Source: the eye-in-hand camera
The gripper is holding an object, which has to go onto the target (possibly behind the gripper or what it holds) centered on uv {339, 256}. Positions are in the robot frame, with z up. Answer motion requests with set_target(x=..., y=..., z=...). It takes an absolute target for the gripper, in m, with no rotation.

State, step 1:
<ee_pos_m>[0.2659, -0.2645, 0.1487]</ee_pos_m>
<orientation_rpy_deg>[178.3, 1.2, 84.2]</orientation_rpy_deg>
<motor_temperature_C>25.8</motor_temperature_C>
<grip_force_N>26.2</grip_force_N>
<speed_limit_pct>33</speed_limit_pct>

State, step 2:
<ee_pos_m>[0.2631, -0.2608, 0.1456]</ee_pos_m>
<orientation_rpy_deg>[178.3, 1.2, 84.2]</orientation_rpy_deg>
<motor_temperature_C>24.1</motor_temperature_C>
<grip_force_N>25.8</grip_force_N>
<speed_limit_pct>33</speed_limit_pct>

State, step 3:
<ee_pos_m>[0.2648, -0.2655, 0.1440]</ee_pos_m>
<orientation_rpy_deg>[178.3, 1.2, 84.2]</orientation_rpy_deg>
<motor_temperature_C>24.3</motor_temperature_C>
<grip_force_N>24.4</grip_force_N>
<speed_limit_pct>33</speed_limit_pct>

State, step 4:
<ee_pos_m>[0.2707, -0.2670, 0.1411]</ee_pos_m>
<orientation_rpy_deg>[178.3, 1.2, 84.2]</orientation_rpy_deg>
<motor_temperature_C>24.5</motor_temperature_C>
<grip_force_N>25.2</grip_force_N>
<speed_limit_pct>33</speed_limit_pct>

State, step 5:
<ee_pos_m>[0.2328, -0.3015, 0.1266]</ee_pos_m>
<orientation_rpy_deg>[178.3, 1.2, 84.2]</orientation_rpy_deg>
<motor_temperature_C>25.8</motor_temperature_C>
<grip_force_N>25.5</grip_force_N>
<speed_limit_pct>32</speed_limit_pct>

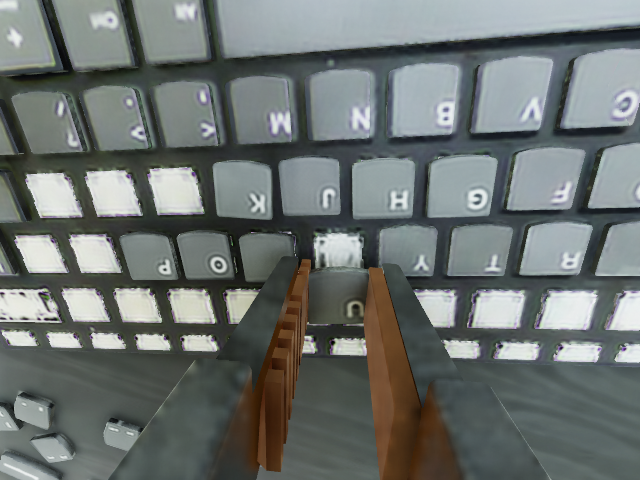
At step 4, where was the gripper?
[0.2707, -0.2670, 0.1411]
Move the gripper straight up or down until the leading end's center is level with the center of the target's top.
set_target(x=0.2328, y=-0.3015, z=0.1116)
